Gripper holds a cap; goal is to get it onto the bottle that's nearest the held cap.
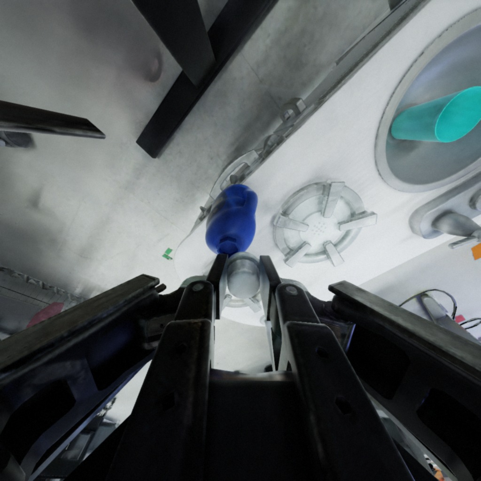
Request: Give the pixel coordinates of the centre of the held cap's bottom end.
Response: (243, 267)
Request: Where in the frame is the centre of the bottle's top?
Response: (228, 250)
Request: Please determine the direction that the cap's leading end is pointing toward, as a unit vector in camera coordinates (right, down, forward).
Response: [0.00, -0.29, 0.96]
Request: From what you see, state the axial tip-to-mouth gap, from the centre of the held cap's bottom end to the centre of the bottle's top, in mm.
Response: 22
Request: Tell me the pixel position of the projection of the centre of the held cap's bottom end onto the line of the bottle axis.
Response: (226, 268)
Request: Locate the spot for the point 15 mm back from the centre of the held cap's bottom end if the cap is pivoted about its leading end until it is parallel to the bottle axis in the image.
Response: (243, 282)
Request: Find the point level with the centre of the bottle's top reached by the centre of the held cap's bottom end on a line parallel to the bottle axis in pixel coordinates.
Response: (242, 249)
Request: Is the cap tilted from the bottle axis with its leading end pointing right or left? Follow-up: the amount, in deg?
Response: 1° right
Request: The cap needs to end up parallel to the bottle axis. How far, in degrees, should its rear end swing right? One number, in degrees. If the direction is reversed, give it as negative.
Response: 1
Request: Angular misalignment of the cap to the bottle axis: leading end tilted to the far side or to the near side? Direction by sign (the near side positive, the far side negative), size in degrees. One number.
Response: -14
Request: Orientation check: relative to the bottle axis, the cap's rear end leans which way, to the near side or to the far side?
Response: Near side
